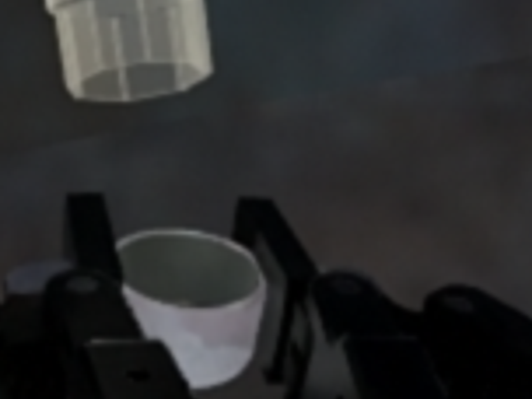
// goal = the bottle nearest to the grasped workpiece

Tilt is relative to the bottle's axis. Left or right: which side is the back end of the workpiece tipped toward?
Left
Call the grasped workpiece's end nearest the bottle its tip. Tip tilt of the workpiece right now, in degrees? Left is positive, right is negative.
-12°
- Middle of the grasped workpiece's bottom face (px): (186, 267)
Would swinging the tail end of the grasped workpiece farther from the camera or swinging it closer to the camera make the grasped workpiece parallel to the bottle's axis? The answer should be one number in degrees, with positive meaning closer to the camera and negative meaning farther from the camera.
2
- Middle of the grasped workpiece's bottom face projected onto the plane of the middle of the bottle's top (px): (165, 77)
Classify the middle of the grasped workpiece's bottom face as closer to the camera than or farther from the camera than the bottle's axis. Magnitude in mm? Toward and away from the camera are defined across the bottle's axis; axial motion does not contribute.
Can't tell exactly from this view: somewhere between 8.0 mm closer and 2.0 mm farther. A closer look or another angle would help.
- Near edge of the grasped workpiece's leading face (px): (191, 313)
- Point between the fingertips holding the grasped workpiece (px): (165, 237)
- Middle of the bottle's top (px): (138, 79)
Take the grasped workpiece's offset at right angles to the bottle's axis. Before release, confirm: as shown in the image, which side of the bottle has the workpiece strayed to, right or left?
Right
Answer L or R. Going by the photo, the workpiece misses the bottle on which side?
R
